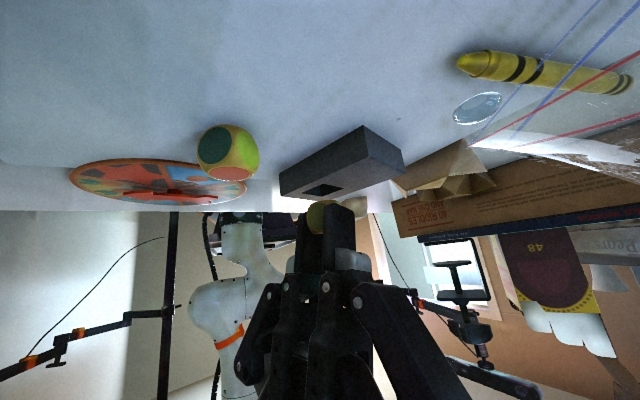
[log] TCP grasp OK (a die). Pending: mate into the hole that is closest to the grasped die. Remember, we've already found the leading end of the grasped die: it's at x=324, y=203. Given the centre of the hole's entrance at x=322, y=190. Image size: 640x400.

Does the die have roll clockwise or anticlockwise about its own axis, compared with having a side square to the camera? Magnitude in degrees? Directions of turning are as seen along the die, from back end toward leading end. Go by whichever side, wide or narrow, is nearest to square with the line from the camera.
25.8° anticlockwise
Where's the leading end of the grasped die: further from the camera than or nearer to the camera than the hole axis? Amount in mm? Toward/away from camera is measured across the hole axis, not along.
Hard to tell from this view: somewhere between 5.0 mm nearer and 5.0 mm further. A closer look or another angle would help.
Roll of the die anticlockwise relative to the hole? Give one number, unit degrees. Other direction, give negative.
-15.5
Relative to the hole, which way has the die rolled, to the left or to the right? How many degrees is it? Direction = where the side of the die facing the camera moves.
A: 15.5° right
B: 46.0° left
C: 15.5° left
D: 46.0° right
A
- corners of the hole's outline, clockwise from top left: x=300, y=193, x=323, y=183, x=344, y=188, x=322, y=196
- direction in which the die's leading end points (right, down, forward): [-0.12, -0.96, 0.26]
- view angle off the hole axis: 73.3°
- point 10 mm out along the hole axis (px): x=324, y=205
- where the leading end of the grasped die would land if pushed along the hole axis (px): x=322, y=190
